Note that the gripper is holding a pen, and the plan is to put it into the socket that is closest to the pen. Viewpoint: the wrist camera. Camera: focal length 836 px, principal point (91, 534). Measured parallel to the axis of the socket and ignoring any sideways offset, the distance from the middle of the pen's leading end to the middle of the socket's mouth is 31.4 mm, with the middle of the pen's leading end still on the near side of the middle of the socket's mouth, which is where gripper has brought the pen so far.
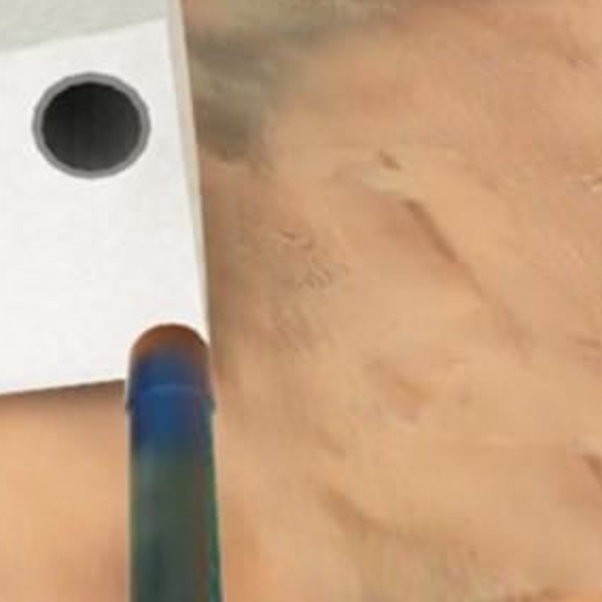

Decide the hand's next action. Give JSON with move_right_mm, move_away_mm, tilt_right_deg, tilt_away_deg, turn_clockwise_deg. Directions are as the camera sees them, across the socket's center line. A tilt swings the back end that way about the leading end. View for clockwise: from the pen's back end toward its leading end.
{"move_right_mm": -8.4, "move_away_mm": -2.1, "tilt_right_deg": 0, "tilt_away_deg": 0, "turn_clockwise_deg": 0}
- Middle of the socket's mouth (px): (91, 129)
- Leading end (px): (169, 342)
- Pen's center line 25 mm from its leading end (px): (175, 562)
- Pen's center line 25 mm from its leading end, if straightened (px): (176, 562)
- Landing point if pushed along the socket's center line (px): (161, 143)
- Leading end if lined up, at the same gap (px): (85, 329)
